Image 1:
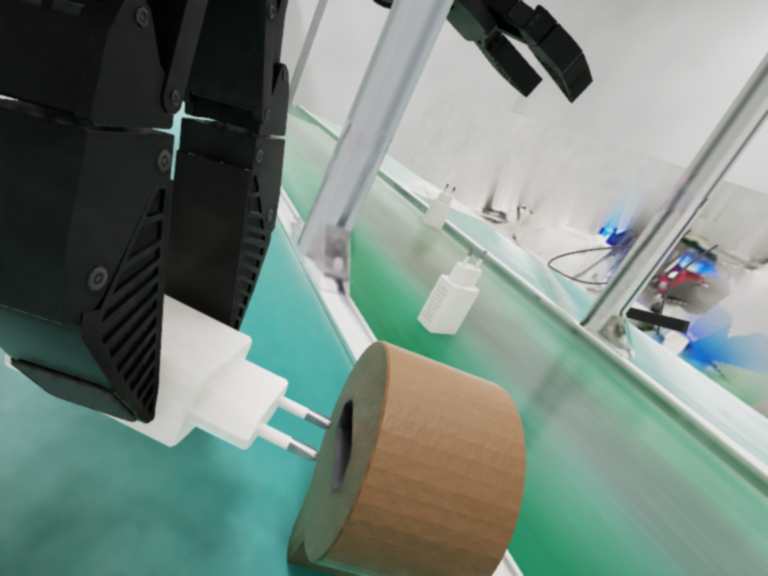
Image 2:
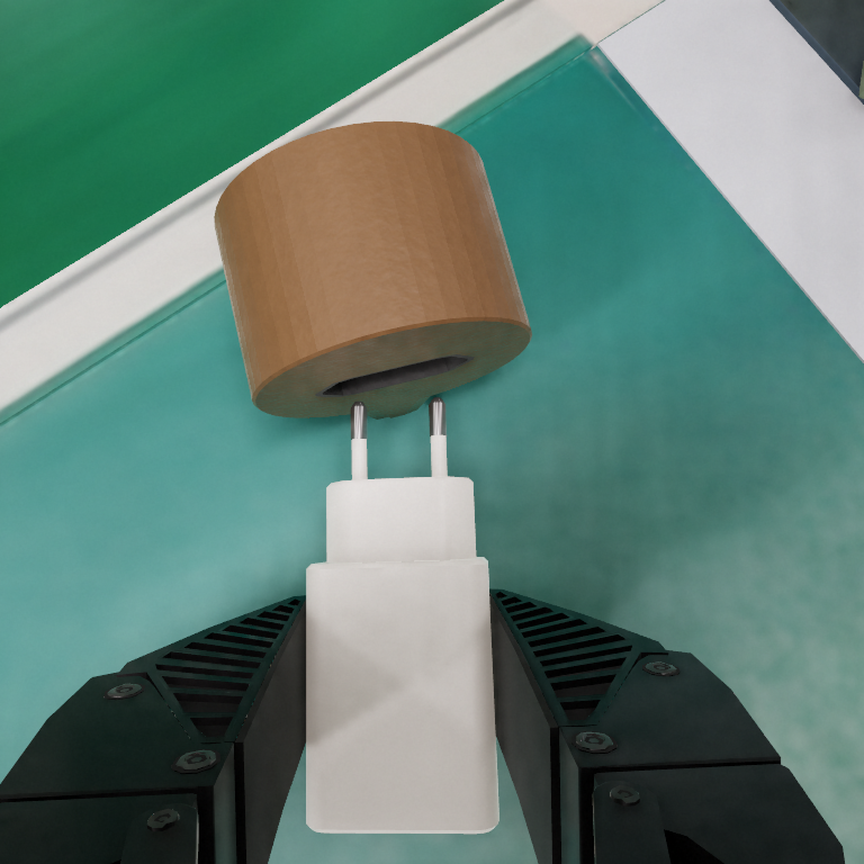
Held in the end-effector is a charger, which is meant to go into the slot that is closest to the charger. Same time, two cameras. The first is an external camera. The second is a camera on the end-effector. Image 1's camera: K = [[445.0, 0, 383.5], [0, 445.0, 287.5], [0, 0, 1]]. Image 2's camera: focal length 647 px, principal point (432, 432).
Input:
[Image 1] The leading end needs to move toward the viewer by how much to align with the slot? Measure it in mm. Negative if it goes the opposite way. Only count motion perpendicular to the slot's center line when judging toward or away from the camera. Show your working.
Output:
Image 1: leading end at (324, 440), slot at (343, 440)
Image 2: leading end at (397, 400), slot at (395, 376)
Let g be the gap along the axis, d the offset away from image 1's camera, and s the offset downward in image 1
s ≈ 1.8 mm
In image 1 it looks 5.4 mm out along the axis: 0.97 g + 0.23 d = 5.4
In image 2 it looks -0.9 mm across the axis (right is positive): -0.8 d + 0.61 s = -0.9
Solving: g = 5.0 mm, d = 2.5 mm
=> +2.5
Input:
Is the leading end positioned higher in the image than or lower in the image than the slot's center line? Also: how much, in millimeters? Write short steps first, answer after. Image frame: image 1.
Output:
Leading end at (324, 440), slot at (343, 440)
Gap along the axis ≈ 4.9 mm
Pushed straight in, it lands at (339, 445)
Its miss has a component of 6.1 px toward the bottom of the picture
Scale that way ≈ 3.44 px/mm
Offset = 6.1 / 3.44 = 1.8 mm
=> 1.8 mm lower
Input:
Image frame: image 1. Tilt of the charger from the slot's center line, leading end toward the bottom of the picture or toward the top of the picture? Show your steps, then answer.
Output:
Leading end at (324, 440)
50 mm back along its center line: (179, 368)
If it were straight, that would be at (161, 388)
The difference has a component of 24.9 px toward the top of the picture
At about 3.57 px/mm, that's 24.9 / 3.57 = 7.0 mm
Its rear end leans asin(7.0 / 50) = 8° that way, so its leading end points toward the bottom of the picture
=> Down
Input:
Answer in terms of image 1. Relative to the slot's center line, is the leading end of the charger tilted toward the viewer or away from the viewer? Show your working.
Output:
If it were straight, the charger would be seen about 79° from end-on
It's seen about 88° from end-on
Its rear end leans 88 - 79 = 9° away from the viewer, so its leading end points toward the viewer
=> Toward
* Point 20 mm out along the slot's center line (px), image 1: (281, 420)
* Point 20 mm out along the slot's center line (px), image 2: (416, 459)
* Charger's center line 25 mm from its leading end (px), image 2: (400, 506)
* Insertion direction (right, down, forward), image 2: [-0.25, -0.96, 0.15]
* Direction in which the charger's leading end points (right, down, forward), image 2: [-0.03, -0.99, 0.17]
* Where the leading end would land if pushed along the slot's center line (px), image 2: (392, 380)
